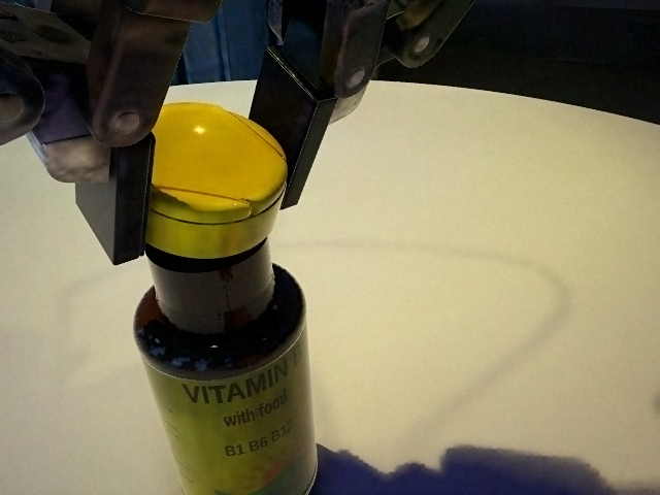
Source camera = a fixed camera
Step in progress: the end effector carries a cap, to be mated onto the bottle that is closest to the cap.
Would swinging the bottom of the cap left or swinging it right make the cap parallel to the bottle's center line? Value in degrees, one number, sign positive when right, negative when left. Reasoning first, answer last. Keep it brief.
Bottom at (201, 200)
10 mm back along its center line: (203, 170)
If it were straight, that would be at (194, 165)
The difference has a component of 8.2 px right
At about 4.21 px/mm, that's 8.2 / 4.21 = 1.9 mm
Its top leans asin(1.9 / 10) = 11° that way, so its bottom points left
=> 11
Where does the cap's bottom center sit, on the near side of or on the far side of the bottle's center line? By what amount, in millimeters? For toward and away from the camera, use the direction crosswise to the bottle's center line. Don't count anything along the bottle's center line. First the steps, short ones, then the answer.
Bottom at (201, 200), bottle at (207, 236)
Gap along the axis ≈ 10.5 mm
Pushed straight on, it lands at (207, 235)
Its miss has a component of 0.8 px to the far side
Scale that way ≈ 2.0 px/mm
Offset = 0.8 / 2.0 = 0.4 mm
=> 0.4 mm to the far side
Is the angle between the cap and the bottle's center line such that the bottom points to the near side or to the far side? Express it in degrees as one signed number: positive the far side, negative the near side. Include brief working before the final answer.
If it were straight, the cap would be seen about 62° from end-on
It's seen about 48° from end-on
Its top leans 62 - 48 = 14° to the near side, so its bottom points to the far side
=> 14
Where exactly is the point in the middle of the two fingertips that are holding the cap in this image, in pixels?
(195, 207)
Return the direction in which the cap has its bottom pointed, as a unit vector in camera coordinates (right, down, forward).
[-0.23, 0.68, 0.70]
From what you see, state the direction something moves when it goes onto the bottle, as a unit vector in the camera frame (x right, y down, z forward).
[0.03, 0.82, 0.57]
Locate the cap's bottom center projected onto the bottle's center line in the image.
(200, 201)
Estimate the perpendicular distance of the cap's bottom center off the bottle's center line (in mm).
0.4
